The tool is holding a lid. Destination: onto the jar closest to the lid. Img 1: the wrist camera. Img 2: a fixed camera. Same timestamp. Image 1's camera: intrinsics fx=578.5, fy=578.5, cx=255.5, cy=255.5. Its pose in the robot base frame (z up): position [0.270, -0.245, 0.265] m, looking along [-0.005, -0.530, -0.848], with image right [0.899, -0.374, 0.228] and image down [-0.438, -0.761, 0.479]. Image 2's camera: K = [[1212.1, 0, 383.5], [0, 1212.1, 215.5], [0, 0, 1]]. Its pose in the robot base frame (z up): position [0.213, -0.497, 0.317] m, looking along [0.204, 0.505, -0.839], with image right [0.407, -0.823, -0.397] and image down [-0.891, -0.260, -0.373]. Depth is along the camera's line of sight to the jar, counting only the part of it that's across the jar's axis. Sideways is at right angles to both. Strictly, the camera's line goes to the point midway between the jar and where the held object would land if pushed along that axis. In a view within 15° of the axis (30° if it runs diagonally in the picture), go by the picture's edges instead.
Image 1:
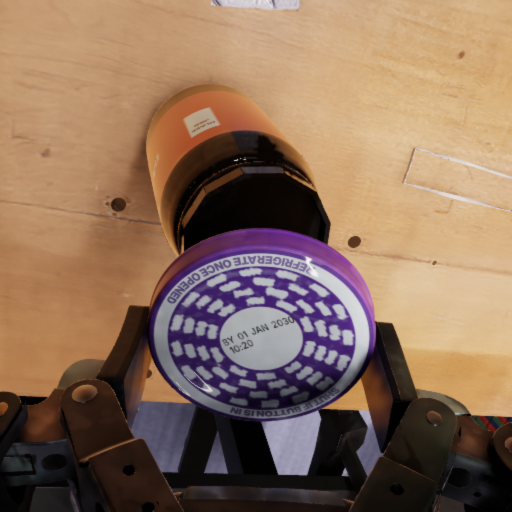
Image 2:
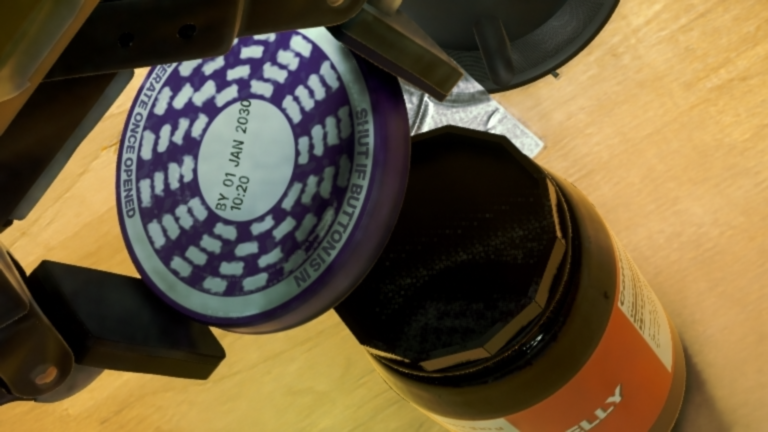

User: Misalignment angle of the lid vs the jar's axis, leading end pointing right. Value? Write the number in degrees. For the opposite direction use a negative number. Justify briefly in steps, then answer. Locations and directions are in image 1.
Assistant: Leading end at (261, 324)
10 mm back along its center line: (261, 346)
If it were straight, that would be at (269, 344)
The difference has a component of 8.6 px left
At about 3.5 px/mm, that's 8.6 / 3.5 = 2.5 mm
Its back end leans asin(2.5 / 10) = 14° that way, so its leading end points right
Final answer: 14
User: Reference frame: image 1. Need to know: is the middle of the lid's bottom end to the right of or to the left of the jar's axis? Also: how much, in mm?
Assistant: left, 10.5 mm
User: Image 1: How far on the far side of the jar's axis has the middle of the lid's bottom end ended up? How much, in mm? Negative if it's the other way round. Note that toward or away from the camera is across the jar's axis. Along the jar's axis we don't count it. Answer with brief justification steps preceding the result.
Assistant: Image 1: leading end at (261, 324), jar at (258, 243)
Image 2: leading end at (266, 166), jar at (434, 239)
Let g be the gap along the axis, d the offset away from image 1's camera, and s the offset to the right in image 1
s ≈ -10.5 mm
In image 1 it looks 21.9 mm out along the axis: 0.52 g + 0.86 d + 0.04 s = 21.9
In image 2 it looks 33.9 mm out along the axis: 0.51 g - 0.8 d + 0.32 s = 33.9
Solving: g = 58.4 mm, d = -9.4 mm
Final answer: -9.4
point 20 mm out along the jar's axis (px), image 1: (271, 269)
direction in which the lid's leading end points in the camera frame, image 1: [0.02, -0.54, 0.84]
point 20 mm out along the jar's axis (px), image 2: (402, 207)
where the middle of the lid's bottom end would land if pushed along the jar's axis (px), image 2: (383, 266)
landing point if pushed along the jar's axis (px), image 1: (225, 236)
